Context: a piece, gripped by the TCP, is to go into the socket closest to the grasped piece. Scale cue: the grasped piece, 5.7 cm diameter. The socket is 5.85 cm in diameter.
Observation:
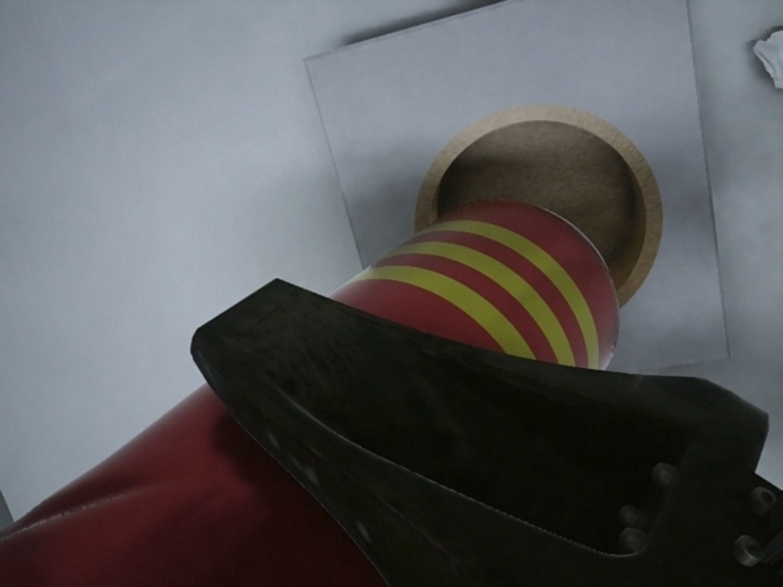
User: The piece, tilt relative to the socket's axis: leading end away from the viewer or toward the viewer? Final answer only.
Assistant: toward
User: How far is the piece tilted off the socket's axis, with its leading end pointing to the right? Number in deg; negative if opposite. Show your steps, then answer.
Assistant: Leading end at [524, 289]
50 mm back along its center line: [427, 387]
If it were straight, that would be at [524, 375]
The difference has a component of 100.6 px to the left
At about 4.81 px/mm, that's 100.6 / 4.81 = 20.9 mm
Its tail end leans asin(20.9 / 50) = 25° that way, so its leading end points to the right
Answer: 25
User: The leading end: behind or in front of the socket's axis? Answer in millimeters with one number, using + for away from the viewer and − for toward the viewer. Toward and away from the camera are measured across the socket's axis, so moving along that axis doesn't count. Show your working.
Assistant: Leading end at [524, 289], socket at [534, 228]
Gap along the axis ≈ 12.3 mm
Pushed straight in, it lands at [524, 273]
Its miss has a component of 44.6 px away from the viewer
Scale that way ≈ 3.43 px/mm
Offset = 44.6 / 3.43 = 13.0 mm
Answer: 13.0
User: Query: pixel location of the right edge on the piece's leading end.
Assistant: [617, 305]
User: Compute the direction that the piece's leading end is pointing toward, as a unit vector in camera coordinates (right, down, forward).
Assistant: [0.55, -0.43, 0.71]
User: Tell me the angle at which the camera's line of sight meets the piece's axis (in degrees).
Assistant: 36 degrees
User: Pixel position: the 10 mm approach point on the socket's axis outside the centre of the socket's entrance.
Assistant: [535, 239]
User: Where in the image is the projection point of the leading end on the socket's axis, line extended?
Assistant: [535, 241]
